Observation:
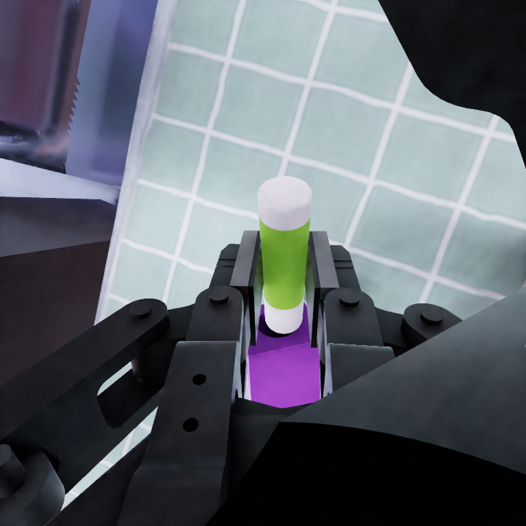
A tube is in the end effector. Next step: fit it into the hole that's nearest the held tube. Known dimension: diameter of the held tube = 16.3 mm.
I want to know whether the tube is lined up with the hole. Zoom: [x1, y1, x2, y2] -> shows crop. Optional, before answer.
[170, 160, 400, 390]
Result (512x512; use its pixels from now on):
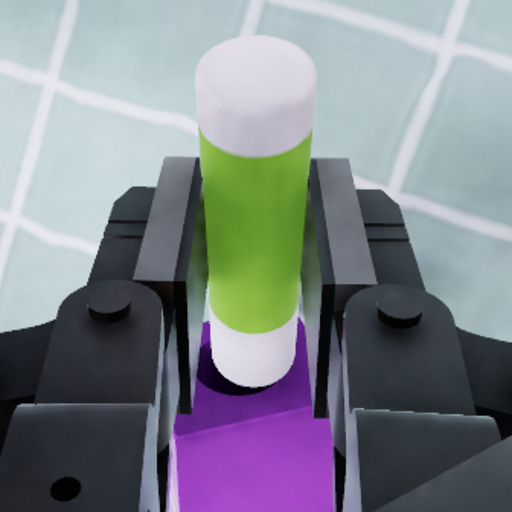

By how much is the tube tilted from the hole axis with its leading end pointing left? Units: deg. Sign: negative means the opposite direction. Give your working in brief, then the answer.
Leading end at (253, 352)
50 mm back along its center line: (254, 173)
If it were straight, that would be at (255, 119)
The difference has a component of 1.6 px left
At about 6.3 px/mm, that's 1.6 / 6.3 = 0.3 mm
Its back end leans asin(0.3 / 50) = 0° that way
Answer: 0

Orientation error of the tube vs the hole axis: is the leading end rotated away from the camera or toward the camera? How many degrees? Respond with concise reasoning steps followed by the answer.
If it were straight, the tube would be seen about 50° from end-on
It's seen about 32° from end-on
Its back end leans 50 - 32 = 18° toward the camera, so its leading end points away from the camera
Answer: 18° away

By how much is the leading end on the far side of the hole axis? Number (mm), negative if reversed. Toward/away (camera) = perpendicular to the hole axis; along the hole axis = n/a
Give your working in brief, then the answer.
Leading end at (253, 352), hole at (238, 363)
Gap along the axis ≈ 3.3 mm
Pushed straight in, it lands at (253, 365)
Its miss has a component of 1.5 px toward the camera
Scale that way ≈ 3.35 px/mm
Offset = 1.5 / 3.35 = 0.4 mm
Answer: -0.4

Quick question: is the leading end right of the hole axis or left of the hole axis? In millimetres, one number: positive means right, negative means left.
3.0
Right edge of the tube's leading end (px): (294, 352)
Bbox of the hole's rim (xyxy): [192, 334, 284, 395]
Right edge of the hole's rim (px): (284, 364)
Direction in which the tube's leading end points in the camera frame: [0.04, 0.65, 0.75]
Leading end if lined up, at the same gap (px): (238, 350)
